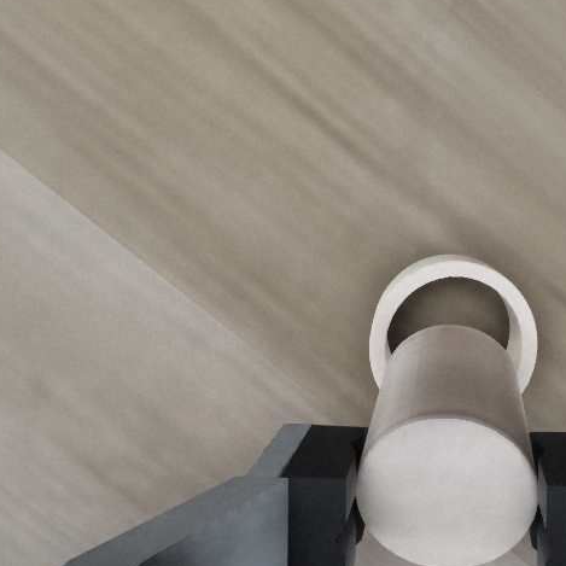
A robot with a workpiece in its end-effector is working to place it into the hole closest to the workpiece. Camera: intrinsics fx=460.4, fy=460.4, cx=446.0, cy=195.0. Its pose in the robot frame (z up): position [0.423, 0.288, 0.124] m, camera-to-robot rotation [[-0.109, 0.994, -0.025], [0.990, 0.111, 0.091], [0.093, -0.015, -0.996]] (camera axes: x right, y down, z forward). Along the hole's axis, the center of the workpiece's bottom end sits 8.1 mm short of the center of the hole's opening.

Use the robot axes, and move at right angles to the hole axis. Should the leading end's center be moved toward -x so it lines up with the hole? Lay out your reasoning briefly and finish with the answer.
Move to the right ≈ 3.3 mm, along [-0.40, 0.92, 0.00]
Move further from the camera ≈ -4.7 mm, along [0.92, 0.40, 0.00]
x: 3.3 × -0.4 + -4.7 × 0.92 = -5.6 mm
Answer: yes
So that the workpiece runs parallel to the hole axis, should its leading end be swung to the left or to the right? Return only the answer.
left
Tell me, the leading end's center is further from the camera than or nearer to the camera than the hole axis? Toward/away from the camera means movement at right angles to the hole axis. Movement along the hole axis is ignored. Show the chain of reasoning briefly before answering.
Leading end at [450, 383], hole at [455, 346]
Gap along the axis ≈ 8.1 mm
Pushed straight in, it lands at [447, 370]
Its miss has a component of 19.7 px further from the camera
Scale that way ≈ 4.22 px/mm
Offset = 19.7 / 4.22 = 4.7 mm
Answer: further
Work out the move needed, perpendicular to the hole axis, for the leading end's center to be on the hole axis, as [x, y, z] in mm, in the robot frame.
[-5.6, 1.2, 0.0]
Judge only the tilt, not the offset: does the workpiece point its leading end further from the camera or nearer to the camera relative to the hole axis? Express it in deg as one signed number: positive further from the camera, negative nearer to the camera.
-11
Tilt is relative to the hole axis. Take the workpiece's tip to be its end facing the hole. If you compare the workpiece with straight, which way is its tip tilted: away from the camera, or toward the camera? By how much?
Toward the camera, 11 degrees
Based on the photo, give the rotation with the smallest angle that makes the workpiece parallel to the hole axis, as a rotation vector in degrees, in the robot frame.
[-6, -14, 0]
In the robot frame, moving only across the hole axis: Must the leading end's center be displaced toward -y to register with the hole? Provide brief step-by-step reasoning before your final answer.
Move to the right ≈ 3.3 mm, along [-0.40, 0.92, 0.00]
Move further from the camera ≈ -4.7 mm, along [0.92, 0.40, 0.00]
y: 3.3 × 0.92 + -4.7 × 0.4 = 1.2 mm
Answer: no
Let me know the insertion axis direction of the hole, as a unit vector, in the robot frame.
[0.00, 0.00, -1.00]
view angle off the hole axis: 18°
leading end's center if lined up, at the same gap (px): [459, 358]
